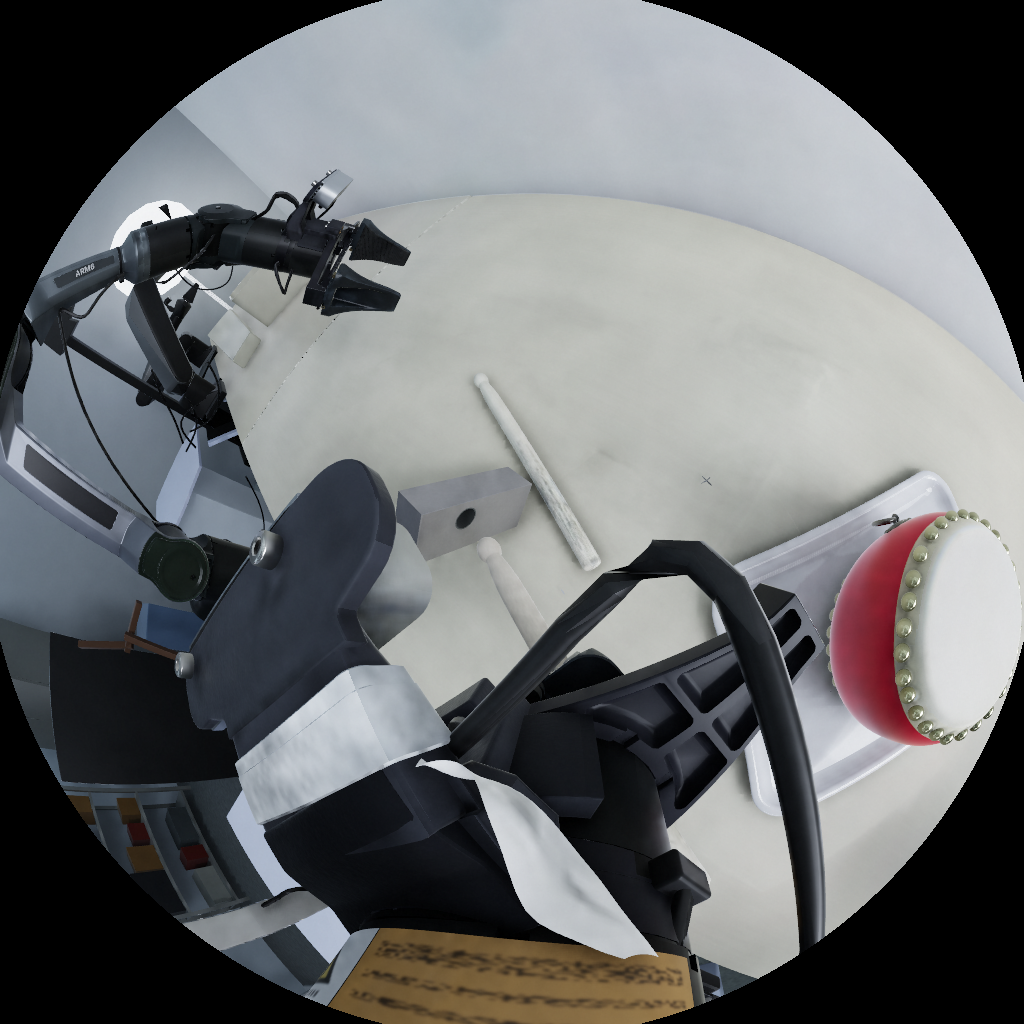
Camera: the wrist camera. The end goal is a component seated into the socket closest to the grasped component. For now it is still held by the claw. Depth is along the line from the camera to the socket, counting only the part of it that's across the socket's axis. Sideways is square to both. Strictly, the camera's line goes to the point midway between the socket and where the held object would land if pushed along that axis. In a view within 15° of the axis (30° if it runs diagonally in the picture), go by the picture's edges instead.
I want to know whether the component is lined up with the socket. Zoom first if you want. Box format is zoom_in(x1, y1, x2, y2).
zoom_in(430, 500, 540, 610)
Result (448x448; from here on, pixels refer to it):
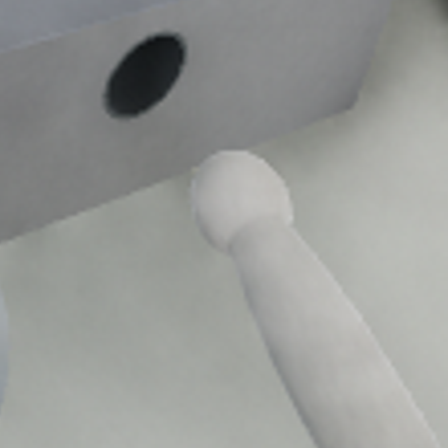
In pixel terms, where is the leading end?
[217, 163]
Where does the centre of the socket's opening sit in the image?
[146, 75]
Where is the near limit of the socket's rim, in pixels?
[126, 57]
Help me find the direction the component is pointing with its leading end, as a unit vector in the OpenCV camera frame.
[-0.42, -0.61, 0.67]
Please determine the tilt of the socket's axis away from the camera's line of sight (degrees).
57
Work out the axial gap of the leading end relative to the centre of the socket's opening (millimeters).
18.9
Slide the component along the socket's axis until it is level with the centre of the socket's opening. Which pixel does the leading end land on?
[142, 95]
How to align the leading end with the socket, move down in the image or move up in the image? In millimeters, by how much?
2.7 mm up
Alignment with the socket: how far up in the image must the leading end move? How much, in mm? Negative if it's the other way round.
2.7
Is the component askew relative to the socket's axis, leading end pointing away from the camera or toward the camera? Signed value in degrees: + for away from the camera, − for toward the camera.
14
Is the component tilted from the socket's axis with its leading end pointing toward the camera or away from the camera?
Away
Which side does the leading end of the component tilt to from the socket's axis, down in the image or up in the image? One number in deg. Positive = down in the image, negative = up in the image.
-14
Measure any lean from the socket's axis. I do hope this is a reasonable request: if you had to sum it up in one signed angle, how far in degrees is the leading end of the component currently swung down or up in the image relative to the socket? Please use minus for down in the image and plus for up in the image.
+14°
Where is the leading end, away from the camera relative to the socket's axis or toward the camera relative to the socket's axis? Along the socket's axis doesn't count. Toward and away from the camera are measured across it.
Away
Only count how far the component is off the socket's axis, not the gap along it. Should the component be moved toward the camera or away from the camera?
toward the camera
